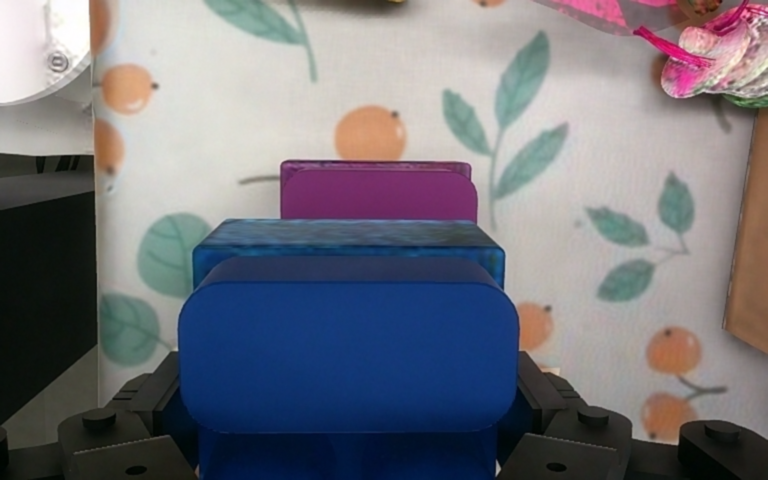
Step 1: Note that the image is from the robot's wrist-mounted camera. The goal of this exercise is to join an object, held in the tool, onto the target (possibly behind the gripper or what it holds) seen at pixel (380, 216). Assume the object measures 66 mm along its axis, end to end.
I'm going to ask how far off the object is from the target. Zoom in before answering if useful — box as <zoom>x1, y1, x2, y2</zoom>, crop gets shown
<zoom>130, 70, 540, 480</zoom>
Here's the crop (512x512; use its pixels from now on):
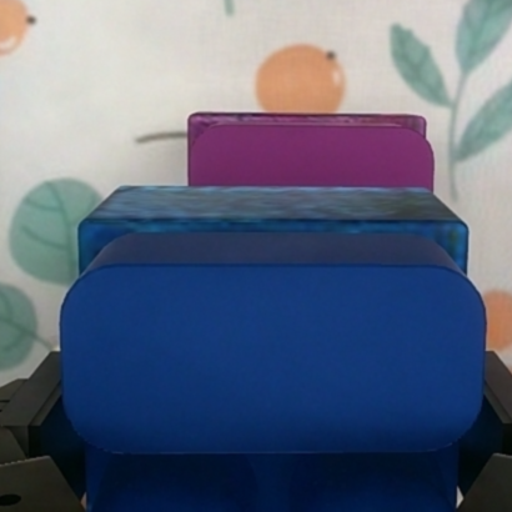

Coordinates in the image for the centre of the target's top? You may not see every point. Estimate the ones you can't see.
x=312, y=182

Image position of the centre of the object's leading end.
x=273, y=339

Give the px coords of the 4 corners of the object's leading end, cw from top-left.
x=114, y=185, x=432, y=187, x=421, y=482, x=121, y=484

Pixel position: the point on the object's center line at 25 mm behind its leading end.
x=274, y=383

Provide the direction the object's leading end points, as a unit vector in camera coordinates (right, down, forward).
[-0.05, -0.18, 0.98]

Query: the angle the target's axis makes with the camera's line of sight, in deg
7

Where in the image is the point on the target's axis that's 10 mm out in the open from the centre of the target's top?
x=314, y=187

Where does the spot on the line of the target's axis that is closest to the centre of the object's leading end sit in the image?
x=322, y=201

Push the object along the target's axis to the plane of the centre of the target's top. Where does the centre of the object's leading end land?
x=271, y=298

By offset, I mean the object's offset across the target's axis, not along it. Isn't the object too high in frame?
No

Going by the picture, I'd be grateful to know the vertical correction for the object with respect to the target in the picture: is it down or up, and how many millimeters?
Up, 28 mm

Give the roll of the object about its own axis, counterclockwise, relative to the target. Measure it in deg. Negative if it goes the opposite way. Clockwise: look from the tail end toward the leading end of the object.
0

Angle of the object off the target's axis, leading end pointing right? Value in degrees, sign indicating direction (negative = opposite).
1

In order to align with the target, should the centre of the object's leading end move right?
Yes

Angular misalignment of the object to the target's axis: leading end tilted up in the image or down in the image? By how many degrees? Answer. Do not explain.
3° up
